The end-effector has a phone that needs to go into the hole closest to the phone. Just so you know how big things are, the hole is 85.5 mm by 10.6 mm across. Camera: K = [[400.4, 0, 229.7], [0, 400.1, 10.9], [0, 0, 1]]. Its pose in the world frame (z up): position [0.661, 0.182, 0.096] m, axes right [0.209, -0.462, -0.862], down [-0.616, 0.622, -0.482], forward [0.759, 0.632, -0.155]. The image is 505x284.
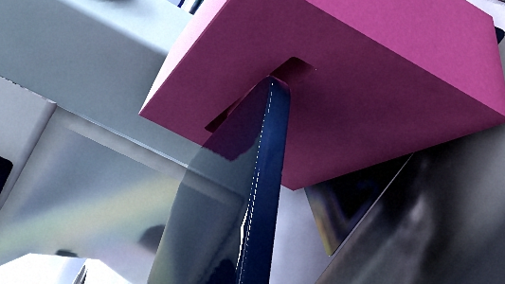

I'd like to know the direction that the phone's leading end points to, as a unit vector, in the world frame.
[1.00, 0.04, -0.01]

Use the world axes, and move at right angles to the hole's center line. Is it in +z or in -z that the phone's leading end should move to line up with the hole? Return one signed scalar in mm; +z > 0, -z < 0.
-3.2

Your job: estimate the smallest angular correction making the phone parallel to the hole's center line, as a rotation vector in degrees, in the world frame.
[0, -1, -12]

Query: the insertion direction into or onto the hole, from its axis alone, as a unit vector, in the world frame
[0.99, -0.17, 0.00]

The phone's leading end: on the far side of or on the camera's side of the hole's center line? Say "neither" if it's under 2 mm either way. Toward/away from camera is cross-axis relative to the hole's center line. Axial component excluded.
Far side

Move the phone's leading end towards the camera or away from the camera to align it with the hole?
Towards

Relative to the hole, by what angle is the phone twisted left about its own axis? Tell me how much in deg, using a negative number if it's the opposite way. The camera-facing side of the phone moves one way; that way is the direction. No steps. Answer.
1

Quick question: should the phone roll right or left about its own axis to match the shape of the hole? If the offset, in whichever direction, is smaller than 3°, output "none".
none

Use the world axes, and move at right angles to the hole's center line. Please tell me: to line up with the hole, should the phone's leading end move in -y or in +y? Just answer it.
-y

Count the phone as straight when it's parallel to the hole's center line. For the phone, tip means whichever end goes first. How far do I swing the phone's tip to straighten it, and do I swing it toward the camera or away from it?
12°, toward the camera

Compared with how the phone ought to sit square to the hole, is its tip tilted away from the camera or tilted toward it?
Away from the camera

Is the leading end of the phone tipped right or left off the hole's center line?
Left

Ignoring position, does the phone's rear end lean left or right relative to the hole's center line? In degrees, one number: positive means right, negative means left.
3

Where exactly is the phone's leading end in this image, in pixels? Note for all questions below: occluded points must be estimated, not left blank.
[232, 123]

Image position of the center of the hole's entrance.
[249, 103]

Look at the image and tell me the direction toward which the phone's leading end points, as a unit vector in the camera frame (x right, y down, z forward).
[0.20, -0.58, 0.79]

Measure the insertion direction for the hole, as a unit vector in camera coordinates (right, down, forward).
[0.28, -0.71, 0.64]

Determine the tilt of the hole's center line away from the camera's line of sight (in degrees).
62°

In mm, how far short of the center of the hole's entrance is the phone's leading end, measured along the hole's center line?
9.4 mm

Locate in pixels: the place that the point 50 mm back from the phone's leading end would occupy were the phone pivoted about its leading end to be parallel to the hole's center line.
[190, 255]

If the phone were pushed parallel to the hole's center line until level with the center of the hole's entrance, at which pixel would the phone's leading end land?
[238, 104]
